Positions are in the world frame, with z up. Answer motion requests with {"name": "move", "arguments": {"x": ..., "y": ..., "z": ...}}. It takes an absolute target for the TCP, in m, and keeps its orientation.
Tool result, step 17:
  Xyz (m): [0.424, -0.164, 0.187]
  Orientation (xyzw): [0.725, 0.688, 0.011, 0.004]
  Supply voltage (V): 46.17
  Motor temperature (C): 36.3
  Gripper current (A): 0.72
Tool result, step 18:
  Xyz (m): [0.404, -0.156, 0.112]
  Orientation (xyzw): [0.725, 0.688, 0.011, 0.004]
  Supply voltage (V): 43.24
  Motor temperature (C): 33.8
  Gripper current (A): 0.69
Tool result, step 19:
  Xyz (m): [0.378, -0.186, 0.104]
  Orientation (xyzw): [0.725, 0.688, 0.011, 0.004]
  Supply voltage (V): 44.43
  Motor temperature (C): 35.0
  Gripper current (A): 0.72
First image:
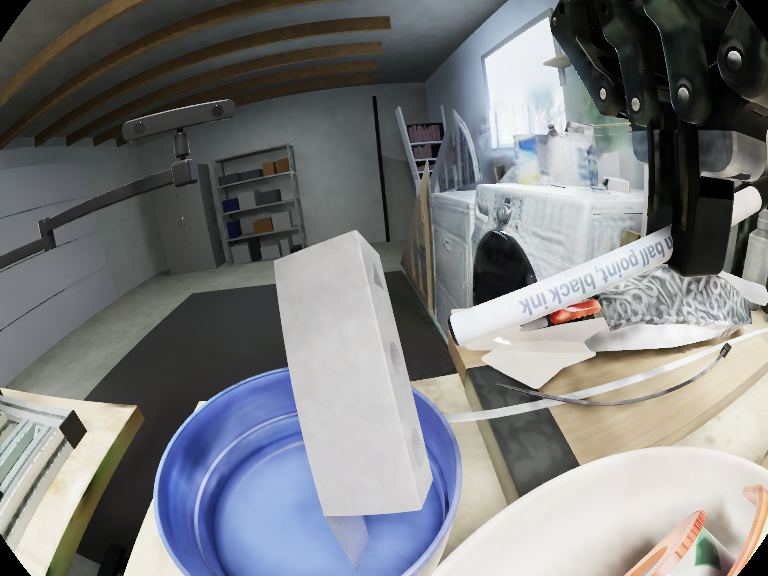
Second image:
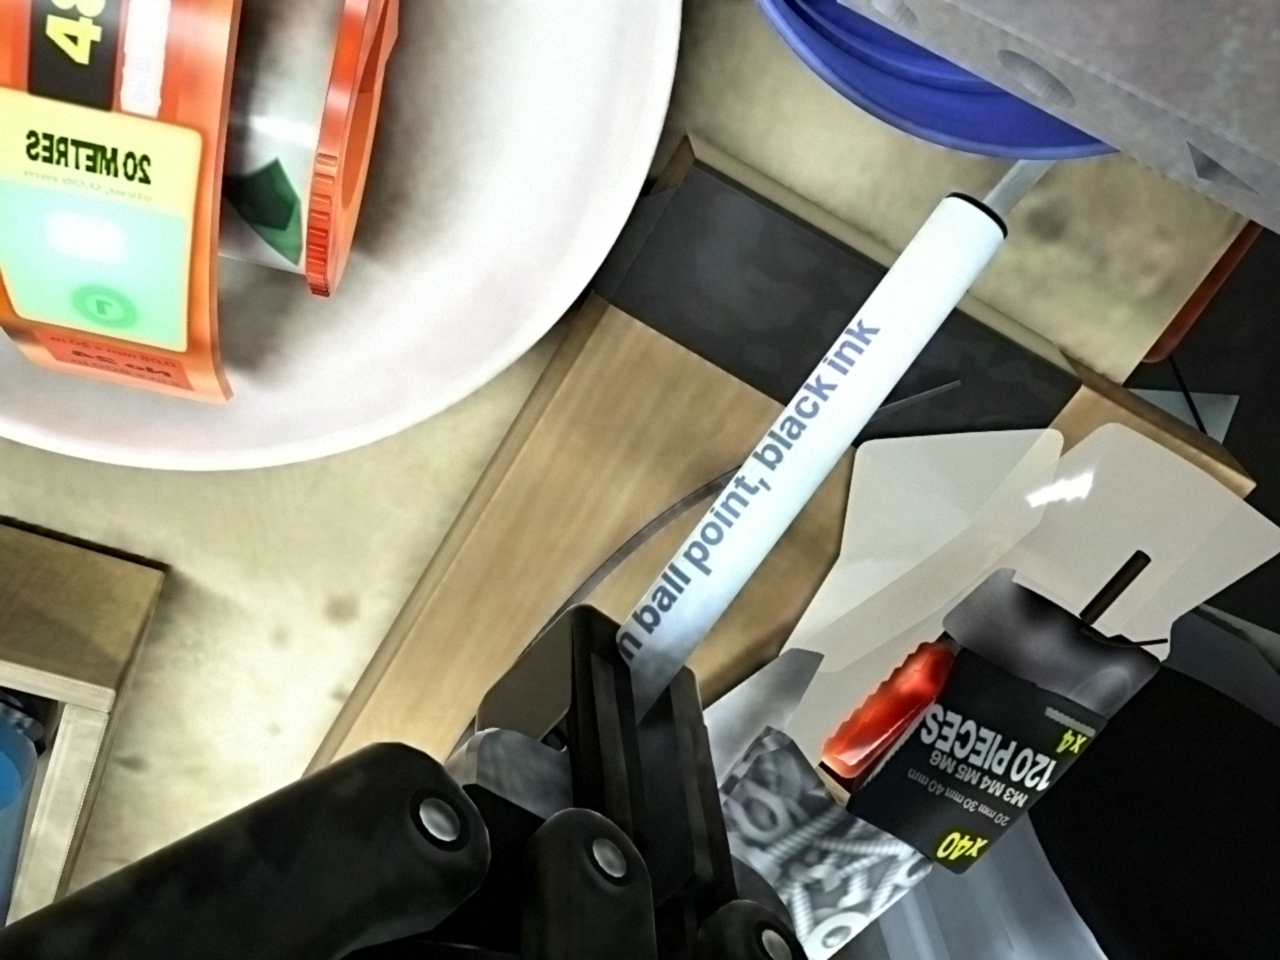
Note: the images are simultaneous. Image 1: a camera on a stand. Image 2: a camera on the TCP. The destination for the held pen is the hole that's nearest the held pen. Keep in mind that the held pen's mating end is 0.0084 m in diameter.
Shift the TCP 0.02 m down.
{"name": "move", "arguments": {"x": 0.378, "y": -0.186, "z": 0.084}}
